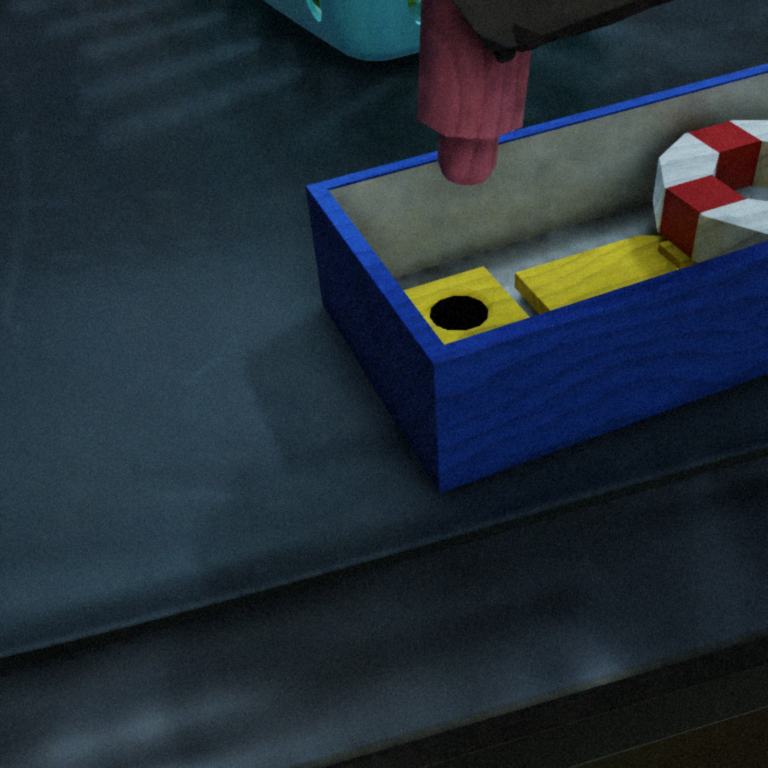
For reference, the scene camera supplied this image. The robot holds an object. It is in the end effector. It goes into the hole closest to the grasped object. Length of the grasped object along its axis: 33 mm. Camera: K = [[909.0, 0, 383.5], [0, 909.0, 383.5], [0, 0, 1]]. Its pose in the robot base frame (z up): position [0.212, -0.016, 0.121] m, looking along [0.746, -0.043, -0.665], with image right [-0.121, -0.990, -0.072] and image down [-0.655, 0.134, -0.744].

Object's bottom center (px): [465, 174]
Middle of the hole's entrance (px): [458, 309]
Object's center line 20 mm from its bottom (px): [474, 61]
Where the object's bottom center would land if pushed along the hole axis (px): [467, 309]
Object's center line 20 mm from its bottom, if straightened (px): [464, 61]
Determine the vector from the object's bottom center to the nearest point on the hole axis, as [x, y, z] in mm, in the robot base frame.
[0.6, 1.6, 0.0]
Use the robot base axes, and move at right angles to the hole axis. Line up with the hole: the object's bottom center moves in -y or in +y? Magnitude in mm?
+y, 1.6 mm
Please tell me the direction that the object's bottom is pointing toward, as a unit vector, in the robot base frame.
[0.02, 0.08, -1.00]
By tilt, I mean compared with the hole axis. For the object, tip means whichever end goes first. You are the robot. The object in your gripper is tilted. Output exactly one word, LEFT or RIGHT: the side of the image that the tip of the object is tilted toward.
LEFT
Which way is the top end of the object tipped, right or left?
It's tipped right.
